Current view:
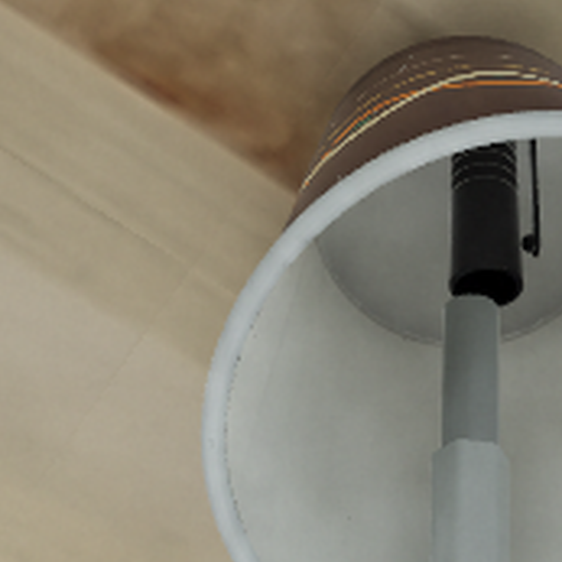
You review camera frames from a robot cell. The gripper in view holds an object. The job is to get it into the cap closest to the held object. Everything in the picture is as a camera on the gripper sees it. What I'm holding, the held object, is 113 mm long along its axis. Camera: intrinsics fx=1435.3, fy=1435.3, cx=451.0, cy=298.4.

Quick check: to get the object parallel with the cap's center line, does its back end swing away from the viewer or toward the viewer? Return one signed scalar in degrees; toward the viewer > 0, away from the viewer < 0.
0
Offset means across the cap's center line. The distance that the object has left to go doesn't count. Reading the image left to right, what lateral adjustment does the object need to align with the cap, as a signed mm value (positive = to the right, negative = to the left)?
+2.5 mm
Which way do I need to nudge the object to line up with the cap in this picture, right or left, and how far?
Right, 2.5 mm
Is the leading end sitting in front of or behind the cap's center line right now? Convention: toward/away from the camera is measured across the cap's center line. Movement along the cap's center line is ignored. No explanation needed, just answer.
In front
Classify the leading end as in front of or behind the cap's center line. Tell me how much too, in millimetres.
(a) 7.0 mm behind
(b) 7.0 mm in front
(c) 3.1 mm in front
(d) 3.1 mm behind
c
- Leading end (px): (470, 310)
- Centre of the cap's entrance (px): (486, 288)
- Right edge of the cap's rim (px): (517, 287)
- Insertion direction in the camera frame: [0.00, -0.82, 0.58]
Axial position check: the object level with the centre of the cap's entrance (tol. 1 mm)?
No
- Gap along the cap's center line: 6.6 mm
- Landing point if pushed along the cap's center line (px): (470, 277)
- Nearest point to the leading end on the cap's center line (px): (486, 320)
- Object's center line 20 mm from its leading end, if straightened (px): (472, 418)
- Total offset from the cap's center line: 4.0 mm
